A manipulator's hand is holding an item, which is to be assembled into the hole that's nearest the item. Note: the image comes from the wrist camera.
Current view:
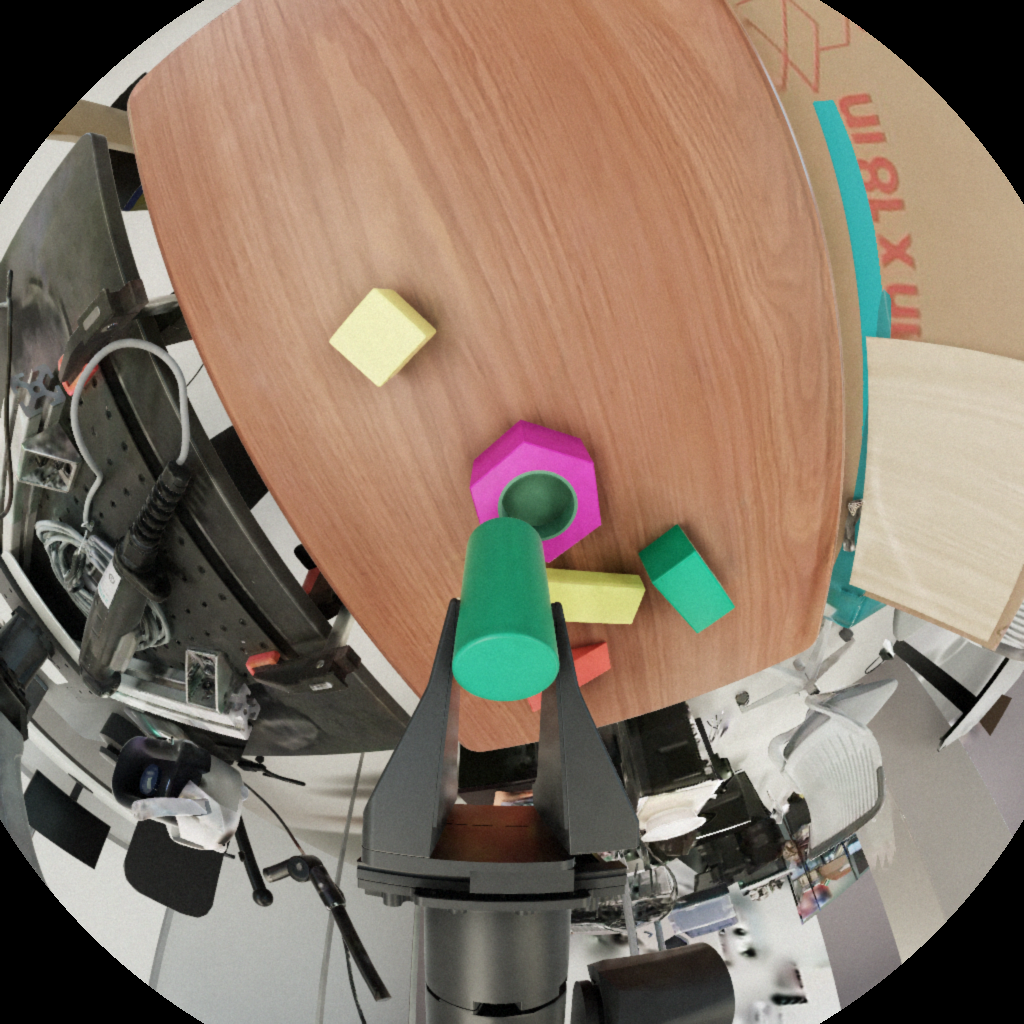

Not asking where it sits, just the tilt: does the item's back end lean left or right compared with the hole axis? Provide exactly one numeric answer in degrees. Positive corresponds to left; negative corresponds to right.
0.0

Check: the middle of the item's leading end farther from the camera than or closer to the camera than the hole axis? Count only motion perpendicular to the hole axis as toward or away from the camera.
Farther

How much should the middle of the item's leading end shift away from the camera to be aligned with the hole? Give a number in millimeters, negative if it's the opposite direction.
-4.3
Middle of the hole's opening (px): (538,507)
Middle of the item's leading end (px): (504,549)
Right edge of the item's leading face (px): (542,545)
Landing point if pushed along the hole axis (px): (504,519)
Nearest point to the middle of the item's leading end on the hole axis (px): (542,536)
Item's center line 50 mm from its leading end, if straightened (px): (506,643)
